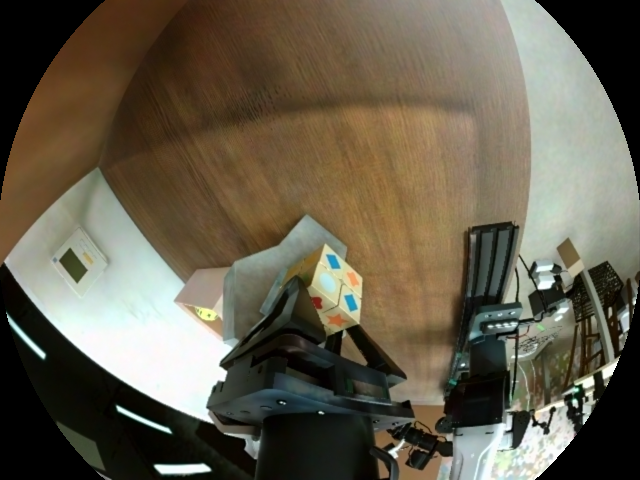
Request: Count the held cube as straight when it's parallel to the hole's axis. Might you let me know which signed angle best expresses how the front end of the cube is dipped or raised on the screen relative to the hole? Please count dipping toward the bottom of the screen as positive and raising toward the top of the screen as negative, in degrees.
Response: +2°

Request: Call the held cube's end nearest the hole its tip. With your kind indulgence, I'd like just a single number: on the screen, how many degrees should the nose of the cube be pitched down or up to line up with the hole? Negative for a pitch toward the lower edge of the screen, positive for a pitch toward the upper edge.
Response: +2°

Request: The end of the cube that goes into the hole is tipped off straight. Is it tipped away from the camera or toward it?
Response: toward

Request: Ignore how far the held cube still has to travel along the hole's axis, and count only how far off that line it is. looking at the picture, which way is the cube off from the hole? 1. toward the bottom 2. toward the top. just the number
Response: 1
